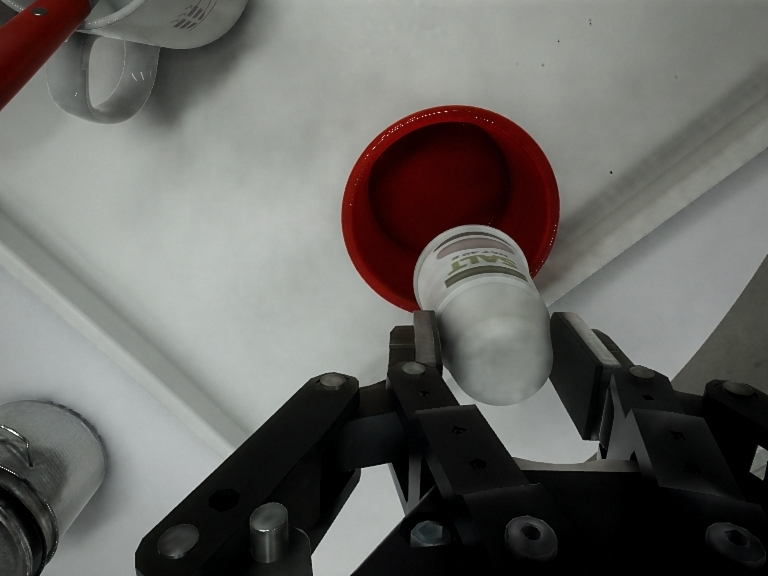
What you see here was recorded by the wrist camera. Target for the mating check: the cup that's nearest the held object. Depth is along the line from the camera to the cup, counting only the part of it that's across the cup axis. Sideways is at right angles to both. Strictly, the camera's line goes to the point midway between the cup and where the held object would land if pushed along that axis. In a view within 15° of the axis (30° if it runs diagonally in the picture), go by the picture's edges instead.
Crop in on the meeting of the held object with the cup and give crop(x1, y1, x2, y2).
crop(250, 0, 690, 440)
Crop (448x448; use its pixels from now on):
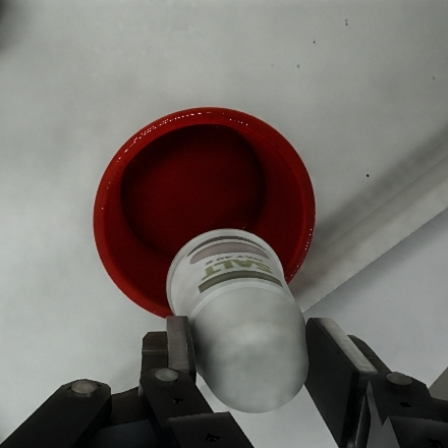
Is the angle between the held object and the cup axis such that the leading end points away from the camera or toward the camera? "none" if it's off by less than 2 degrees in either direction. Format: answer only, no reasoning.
none
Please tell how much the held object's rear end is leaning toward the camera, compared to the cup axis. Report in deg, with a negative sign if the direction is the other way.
-0.8
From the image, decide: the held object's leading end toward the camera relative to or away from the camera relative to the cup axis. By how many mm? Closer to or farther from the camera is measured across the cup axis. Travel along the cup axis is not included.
Away, 21.3 mm
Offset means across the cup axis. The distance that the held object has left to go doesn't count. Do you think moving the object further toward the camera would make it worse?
No
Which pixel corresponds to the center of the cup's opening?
(203, 223)
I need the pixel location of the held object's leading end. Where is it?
(224, 285)
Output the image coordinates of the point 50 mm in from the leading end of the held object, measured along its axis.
(246, 341)
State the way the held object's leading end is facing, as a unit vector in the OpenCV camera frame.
[0.02, -0.36, 0.93]
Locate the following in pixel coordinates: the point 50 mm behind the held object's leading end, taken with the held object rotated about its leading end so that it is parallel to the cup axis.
(244, 339)
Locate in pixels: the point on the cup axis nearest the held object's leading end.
(207, 234)
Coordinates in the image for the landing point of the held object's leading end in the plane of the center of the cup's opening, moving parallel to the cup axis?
(218, 269)
